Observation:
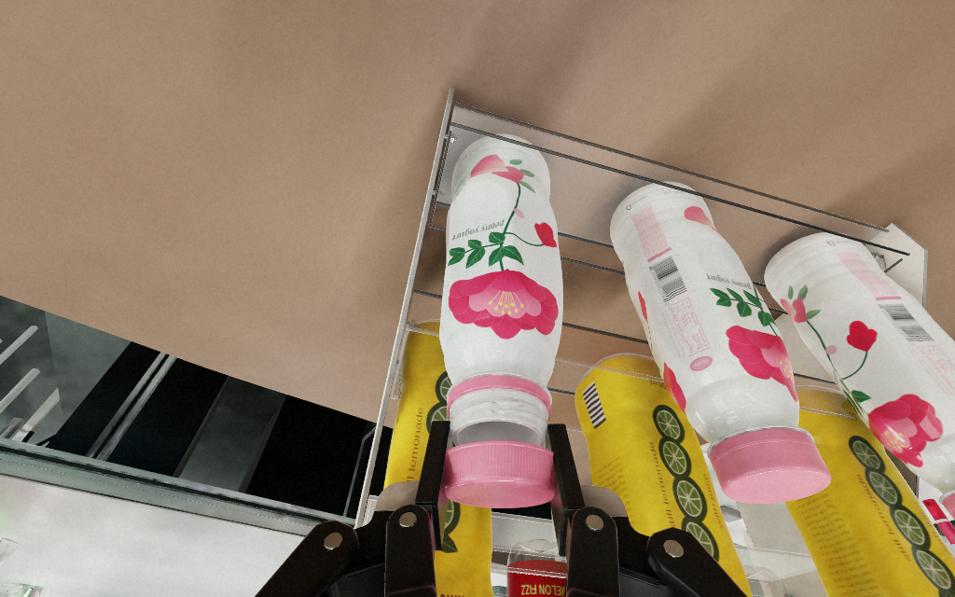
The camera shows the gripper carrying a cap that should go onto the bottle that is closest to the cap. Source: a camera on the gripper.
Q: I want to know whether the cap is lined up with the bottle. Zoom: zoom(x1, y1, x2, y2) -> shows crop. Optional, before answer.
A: zoom(400, 340, 600, 540)
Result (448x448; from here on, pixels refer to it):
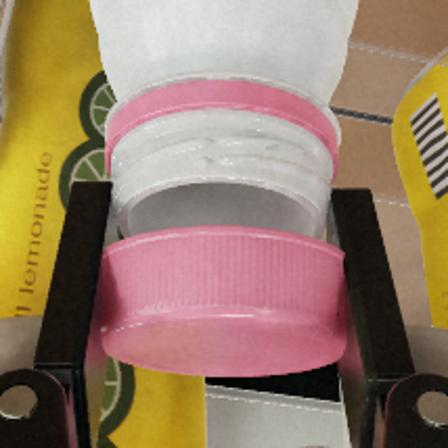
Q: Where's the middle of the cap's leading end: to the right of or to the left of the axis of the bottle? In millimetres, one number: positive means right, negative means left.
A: 0.4
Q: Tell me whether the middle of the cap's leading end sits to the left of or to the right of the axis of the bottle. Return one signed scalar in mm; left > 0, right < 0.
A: -0.4
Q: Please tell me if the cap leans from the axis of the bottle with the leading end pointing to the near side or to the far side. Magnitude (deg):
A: 6.1° to the near side
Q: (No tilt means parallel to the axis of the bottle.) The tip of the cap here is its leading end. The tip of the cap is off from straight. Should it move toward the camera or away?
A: away
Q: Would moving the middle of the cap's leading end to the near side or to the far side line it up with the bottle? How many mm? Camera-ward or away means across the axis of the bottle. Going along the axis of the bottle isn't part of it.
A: 0.1 mm to the far side
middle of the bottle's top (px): (220, 227)
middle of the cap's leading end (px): (222, 269)
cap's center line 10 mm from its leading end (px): (223, 337)
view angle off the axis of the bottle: 64.8°
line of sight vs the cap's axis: 73.2°
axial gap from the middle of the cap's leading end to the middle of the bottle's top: 7.0 mm
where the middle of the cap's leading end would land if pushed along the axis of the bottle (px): (223, 227)
